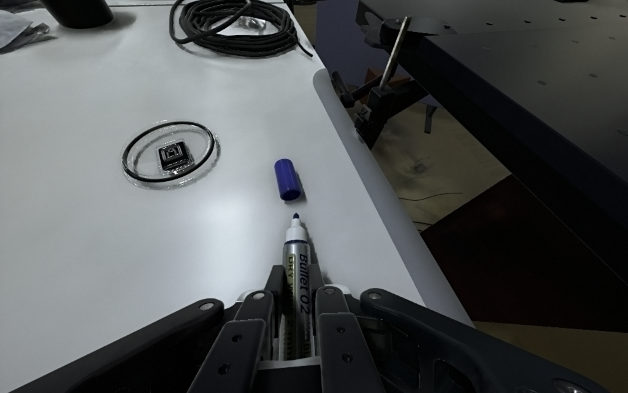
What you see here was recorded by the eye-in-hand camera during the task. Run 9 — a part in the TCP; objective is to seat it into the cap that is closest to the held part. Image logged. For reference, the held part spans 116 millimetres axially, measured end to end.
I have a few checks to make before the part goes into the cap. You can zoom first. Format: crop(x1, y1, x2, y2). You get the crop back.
crop(250, 160, 350, 260)
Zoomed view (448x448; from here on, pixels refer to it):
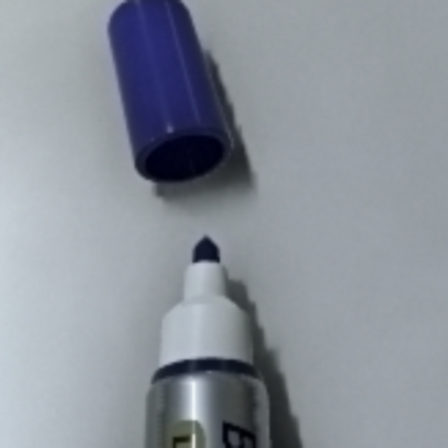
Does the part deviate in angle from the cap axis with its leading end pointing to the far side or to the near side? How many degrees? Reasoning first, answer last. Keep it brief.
If it were straight, the part would be seen about 64° from end-on
It's seen about 63° from end-on
Its rear end leans 64 - 63 = 1° to the near side, so its leading end points to the far side
Answer: 1° to the far side
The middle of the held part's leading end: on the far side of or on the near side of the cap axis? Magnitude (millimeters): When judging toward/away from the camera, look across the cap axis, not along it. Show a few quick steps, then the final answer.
Leading end at (206, 233), cap at (184, 158)
Gap along the axis ≈ 18.2 mm
Pushed straight in, it lands at (183, 147)
Its miss has a component of 10.9 px to the near side
Scale that way ≈ 2.83 px/mm
Offset = 10.9 / 2.83 = 3.9 mm
Answer: 3.9 mm to the near side
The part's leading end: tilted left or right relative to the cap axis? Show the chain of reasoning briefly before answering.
Leading end at (206, 233)
30 mm back along its center line: (206, 406)
If it were straight, that would be at (250, 400)
The difference has a component of 43.6 px left
At about 6.47 px/mm, that's 43.6 / 6.47 = 6.7 mm
Its rear end leans asin(6.7 / 30) = 13° that way, so its leading end points right
Answer: Right
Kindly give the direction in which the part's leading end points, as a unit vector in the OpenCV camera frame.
[-0.06, -0.85, 0.53]
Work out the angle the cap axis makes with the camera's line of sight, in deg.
59
